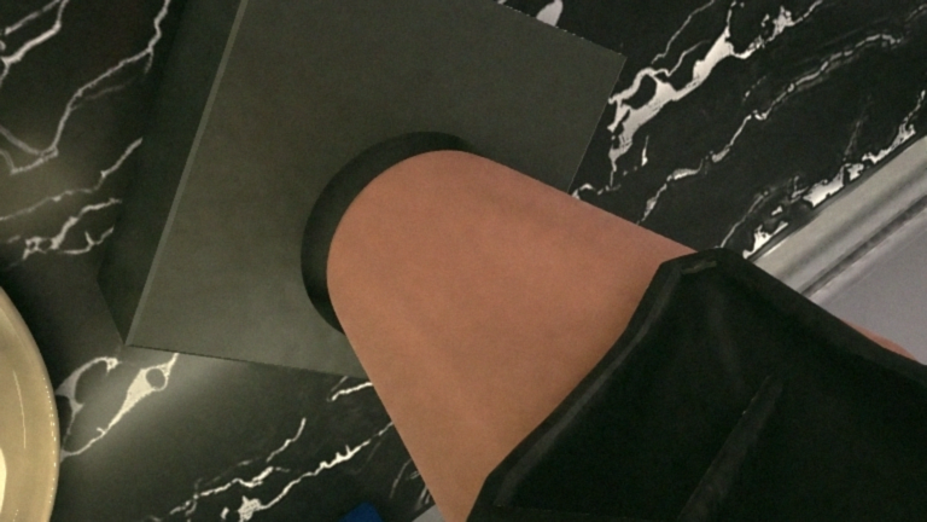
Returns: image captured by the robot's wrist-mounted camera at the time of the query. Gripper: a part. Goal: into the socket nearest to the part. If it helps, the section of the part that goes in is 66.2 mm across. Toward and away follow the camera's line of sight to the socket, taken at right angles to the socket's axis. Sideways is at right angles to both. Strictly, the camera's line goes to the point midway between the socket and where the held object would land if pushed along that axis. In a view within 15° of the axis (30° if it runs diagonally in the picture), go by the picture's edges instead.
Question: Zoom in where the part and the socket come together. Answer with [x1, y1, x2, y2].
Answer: [200, 0, 710, 510]
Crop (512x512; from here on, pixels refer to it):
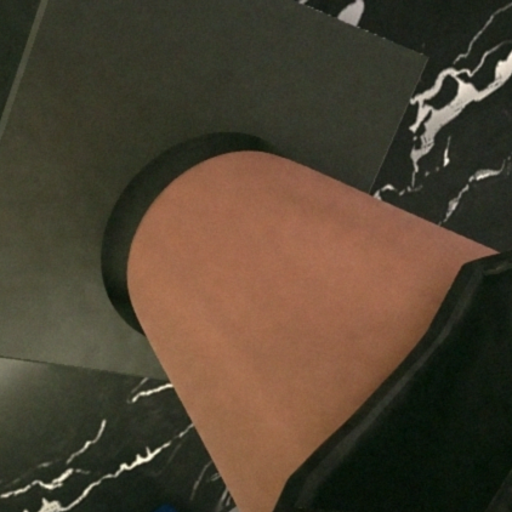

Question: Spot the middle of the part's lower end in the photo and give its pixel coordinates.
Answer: (230, 255)

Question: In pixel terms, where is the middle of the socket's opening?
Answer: (211, 243)

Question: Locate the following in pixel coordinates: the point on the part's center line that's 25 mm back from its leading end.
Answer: (274, 296)

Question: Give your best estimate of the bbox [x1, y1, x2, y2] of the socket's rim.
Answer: [101, 132, 311, 344]

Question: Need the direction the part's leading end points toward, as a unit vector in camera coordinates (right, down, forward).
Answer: [-0.46, -0.42, 0.78]

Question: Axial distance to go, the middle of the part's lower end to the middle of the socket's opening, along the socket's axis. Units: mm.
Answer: 20.2 mm

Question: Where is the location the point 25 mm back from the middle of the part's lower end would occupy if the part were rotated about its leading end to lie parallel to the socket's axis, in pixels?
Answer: (274, 295)

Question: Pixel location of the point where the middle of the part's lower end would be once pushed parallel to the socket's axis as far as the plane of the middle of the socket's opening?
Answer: (199, 226)

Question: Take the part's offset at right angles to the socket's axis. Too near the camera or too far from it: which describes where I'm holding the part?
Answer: Too near the camera.

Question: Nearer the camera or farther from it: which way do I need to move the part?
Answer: Farther from it.

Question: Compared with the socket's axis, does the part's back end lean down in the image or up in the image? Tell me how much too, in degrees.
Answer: 0 deg
